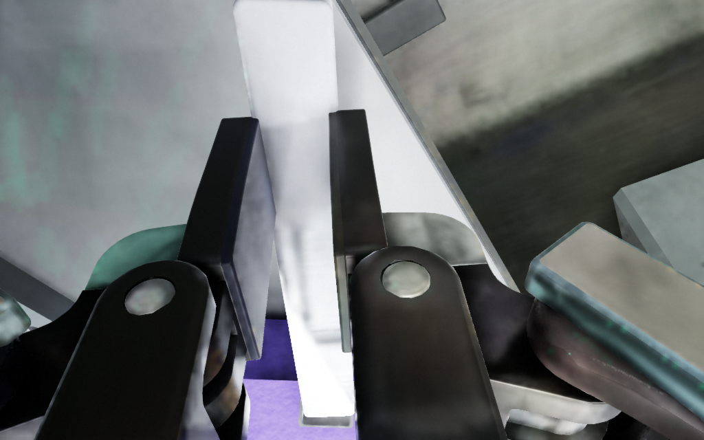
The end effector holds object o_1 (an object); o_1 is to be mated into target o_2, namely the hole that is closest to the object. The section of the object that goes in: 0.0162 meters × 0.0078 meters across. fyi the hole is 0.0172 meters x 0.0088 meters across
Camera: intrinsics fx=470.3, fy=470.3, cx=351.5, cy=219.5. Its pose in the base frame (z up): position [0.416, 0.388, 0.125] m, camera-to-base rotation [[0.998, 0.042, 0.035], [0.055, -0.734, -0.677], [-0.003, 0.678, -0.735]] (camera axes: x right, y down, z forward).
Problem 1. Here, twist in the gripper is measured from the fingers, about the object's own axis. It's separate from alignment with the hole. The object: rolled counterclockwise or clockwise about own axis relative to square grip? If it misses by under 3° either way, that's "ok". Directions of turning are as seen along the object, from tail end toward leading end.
ok

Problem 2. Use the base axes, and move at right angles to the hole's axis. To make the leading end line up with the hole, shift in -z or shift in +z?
-z

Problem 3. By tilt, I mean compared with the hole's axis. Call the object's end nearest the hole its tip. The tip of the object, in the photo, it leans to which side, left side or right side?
right

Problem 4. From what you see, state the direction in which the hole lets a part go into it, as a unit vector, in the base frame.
[0.00, -0.97, -0.23]

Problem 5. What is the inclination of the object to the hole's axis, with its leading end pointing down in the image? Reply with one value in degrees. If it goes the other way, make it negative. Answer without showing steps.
17

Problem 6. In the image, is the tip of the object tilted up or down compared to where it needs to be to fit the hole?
down

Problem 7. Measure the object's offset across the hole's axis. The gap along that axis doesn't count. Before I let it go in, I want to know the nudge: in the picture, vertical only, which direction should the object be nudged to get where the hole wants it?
Up

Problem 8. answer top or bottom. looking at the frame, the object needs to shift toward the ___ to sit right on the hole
top

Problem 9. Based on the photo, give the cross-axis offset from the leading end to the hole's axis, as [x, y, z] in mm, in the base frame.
[-1.2, 0.4, -1.8]

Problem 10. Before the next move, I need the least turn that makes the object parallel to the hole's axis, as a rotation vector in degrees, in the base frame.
[17, 1, -5]

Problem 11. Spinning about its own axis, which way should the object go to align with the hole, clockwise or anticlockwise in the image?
It should go clockwise.

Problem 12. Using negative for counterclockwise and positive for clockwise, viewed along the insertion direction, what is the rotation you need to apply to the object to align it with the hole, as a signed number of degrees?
+5°

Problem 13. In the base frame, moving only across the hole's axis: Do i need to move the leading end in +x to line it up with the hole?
No

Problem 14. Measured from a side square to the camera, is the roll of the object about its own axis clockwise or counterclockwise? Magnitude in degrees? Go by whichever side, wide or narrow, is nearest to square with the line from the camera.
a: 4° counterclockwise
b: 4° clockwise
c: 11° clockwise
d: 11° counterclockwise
b
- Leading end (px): [330, 406]
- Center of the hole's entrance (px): [326, 412]
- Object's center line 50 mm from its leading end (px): [319, 304]
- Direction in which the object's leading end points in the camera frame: [0.03, 0.78, 0.63]

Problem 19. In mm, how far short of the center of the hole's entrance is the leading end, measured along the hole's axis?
Can't tell exactly from nearly end-on: about 7 to 26 mm. A look from the side would help.
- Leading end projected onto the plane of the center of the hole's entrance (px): [329, 418]
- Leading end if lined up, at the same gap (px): [326, 400]
